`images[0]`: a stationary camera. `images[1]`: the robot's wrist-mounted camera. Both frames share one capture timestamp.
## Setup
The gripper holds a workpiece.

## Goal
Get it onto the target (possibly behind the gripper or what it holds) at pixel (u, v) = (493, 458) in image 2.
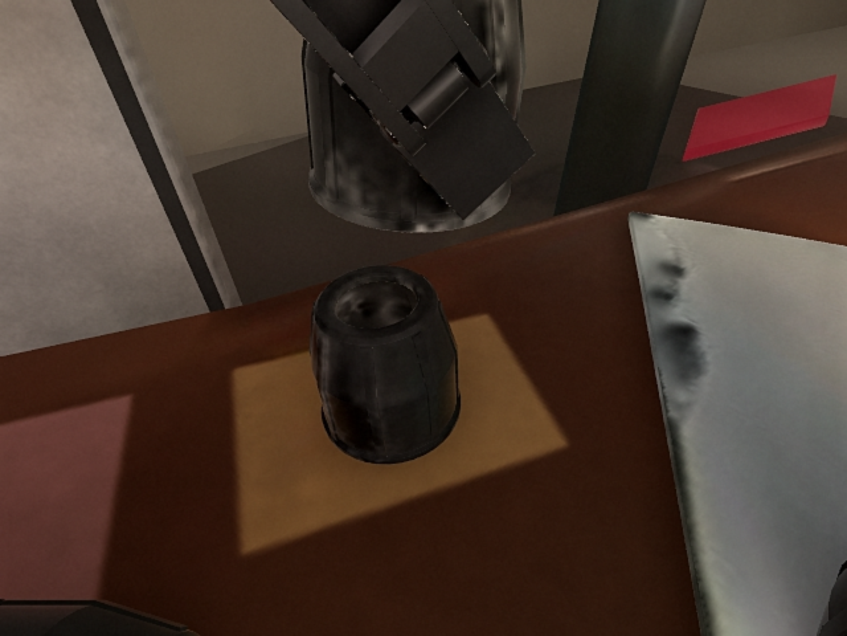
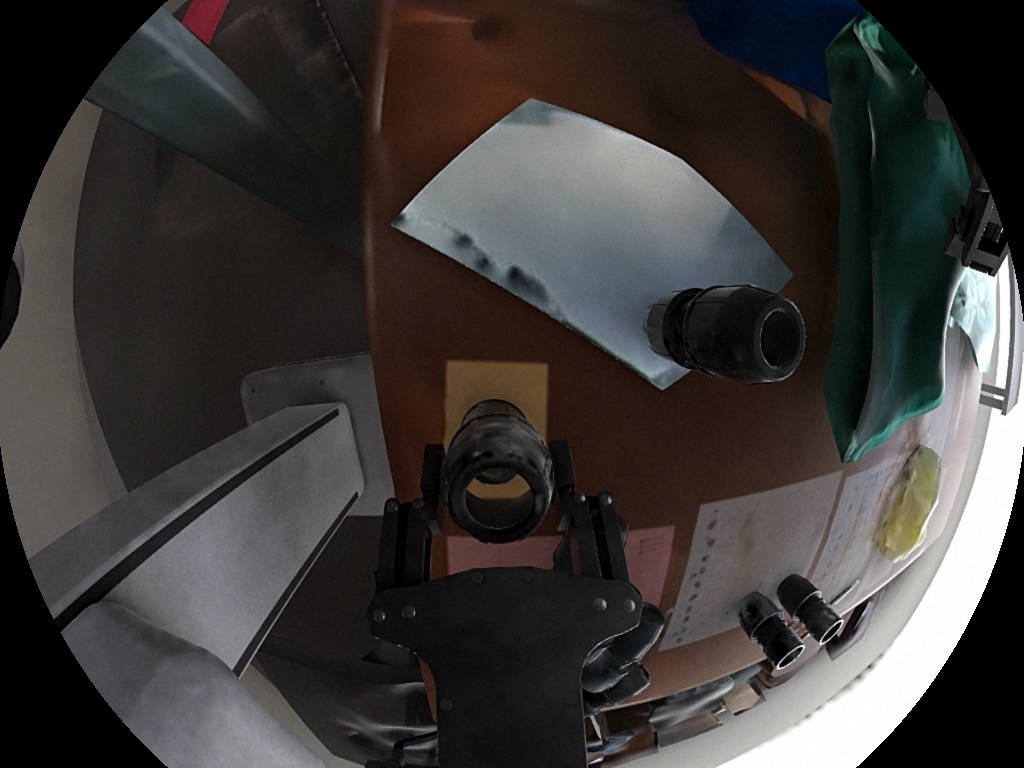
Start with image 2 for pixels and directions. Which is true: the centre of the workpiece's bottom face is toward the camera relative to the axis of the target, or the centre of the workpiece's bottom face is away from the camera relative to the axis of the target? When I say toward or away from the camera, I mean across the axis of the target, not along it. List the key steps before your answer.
Image 2: leading end at (497, 462), target at (493, 458)
Image 1: leading end at (410, 183), target at (375, 298)
Let g be the gap along the axis, d the offset away from image 2's camera, and s the offset to the right in image 2
s ≈ 2.1 mm
In image 2 it looks 1.6 mm out along the axis: 0.39 g + 0.92 d - 0.01 s = 1.6
In image 1 it looks 25.4 mm out along the axis: 0.79 g - 0.08 d - 0.61 s = 25.4
Solving: g = 32.6 mm, d = -12.0 mm
Answer: toward
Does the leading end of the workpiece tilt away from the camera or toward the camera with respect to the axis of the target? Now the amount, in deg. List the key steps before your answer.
If it were straight, the workpiece would be seen about 24° from end-on
It's seen about 17° from end-on
Its back end leans 24 - 17 = 7° toward the camera, so its leading end points away from the camera
Answer: away, 7°
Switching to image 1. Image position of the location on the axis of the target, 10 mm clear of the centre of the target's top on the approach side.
(370, 268)
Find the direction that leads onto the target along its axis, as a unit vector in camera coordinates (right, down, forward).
[0.06, 0.75, 0.65]
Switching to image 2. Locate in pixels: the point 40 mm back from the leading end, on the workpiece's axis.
(498, 495)
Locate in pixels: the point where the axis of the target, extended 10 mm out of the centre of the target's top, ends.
(493, 465)
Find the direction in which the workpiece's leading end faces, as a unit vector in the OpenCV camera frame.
[-0.04, -0.08, 1.00]
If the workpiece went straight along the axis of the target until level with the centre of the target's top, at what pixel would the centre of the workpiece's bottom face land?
(498, 438)
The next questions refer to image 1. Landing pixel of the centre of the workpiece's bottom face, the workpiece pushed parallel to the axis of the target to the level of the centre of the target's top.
(419, 292)
